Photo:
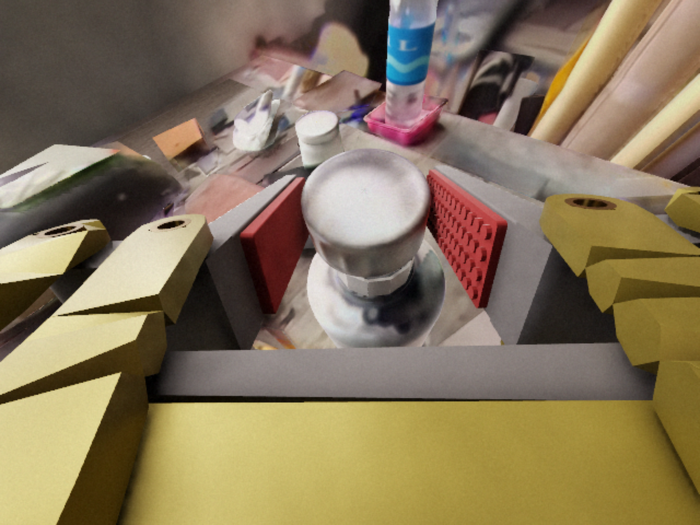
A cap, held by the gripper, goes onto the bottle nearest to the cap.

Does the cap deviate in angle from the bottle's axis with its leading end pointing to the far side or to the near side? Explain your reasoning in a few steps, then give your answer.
Leading end at (366, 226)
20 mm back along its center line: (365, 194)
If it were straight, that would be at (365, 191)
The difference has a component of 3.2 px to the near side
At about 1.97 px/mm, that's 3.2 / 1.97 = 1.6 mm
Its top leans asin(1.6 / 20) = 5° that way, so its leading end points to the far side
Answer: Far side
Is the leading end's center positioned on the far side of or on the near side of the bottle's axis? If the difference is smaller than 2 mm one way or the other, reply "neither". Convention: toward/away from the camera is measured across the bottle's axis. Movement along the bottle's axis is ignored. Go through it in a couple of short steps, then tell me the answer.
Leading end at (366, 226), bottle at (373, 244)
Gap along the axis ≈ 19.0 mm
Pushed straight on, it lands at (368, 251)
Its miss has a component of 6.1 px to the near side
Scale that way ≈ 1.66 px/mm
Offset = 6.1 / 1.66 = 3.7 mm
Answer: Near side
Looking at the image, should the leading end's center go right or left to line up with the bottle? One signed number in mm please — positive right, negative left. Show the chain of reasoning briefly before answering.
Leading end at (366, 226), bottle at (373, 244)
Gap along the axis ≈ 19.0 mm
Pushed straight on, it lands at (368, 251)
Its miss has a component of 5.1 px left
Scale that way ≈ 2.02 px/mm
Offset = 5.1 / 2.02 = 2.5 mm
Answer: 2.5
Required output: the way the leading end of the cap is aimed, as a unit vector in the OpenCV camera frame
[0.08, 0.45, 0.89]
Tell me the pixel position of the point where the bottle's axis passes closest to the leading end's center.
(372, 219)
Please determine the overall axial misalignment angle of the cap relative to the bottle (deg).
5°
